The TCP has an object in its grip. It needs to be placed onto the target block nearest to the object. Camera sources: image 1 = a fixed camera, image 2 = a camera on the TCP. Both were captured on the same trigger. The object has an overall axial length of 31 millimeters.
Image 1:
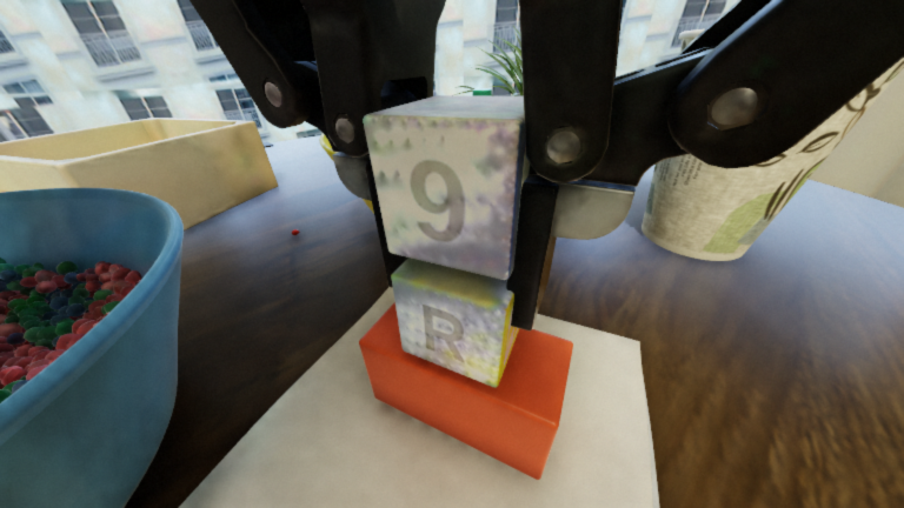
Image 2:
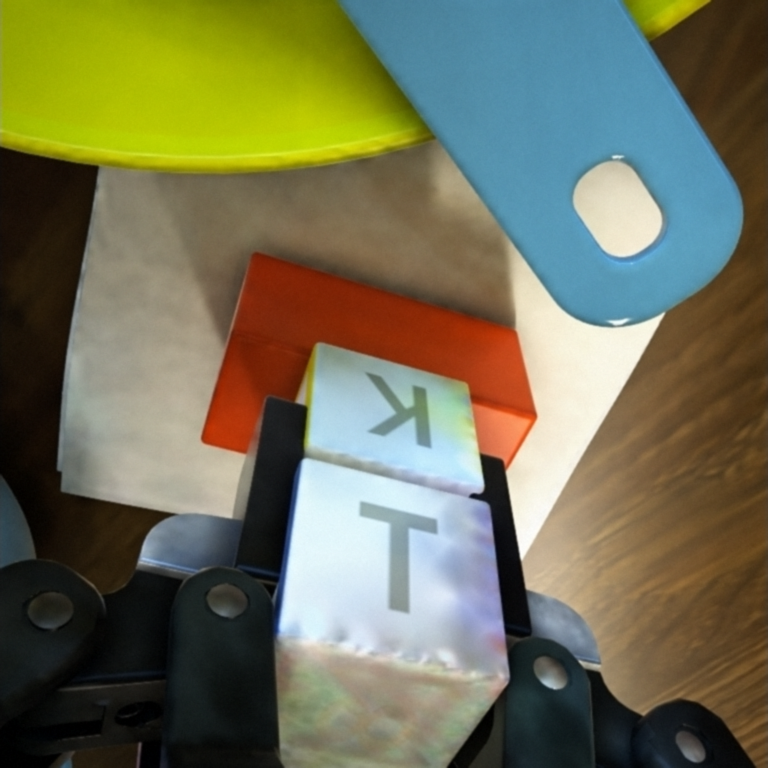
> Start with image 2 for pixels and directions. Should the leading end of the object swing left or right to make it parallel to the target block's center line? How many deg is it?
1 deg left

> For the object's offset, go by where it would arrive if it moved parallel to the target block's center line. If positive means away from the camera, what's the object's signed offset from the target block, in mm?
-2 mm

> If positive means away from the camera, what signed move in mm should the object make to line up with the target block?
+2 mm

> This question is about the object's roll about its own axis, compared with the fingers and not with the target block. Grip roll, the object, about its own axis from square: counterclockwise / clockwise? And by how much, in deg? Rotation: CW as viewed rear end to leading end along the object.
0 deg

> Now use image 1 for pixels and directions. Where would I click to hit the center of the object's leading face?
(468, 236)

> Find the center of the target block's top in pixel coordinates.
(468, 256)

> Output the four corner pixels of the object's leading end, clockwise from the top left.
(387, 254), (442, 205), (538, 220), (507, 284)

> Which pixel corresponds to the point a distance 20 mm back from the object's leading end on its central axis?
(467, 158)

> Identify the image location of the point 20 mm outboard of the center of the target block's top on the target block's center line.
(468, 182)

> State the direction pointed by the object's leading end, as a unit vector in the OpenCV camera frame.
[0.04, 0.83, 0.56]

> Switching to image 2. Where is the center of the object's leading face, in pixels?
(368, 542)

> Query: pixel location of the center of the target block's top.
(369, 529)

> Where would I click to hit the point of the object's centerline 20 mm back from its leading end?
(363, 650)

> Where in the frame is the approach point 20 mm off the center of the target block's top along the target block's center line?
(368, 631)

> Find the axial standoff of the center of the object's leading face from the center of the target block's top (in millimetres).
5

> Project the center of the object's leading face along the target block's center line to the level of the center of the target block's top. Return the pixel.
(368, 519)

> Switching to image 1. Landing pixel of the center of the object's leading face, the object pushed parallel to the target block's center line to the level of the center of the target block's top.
(468, 251)
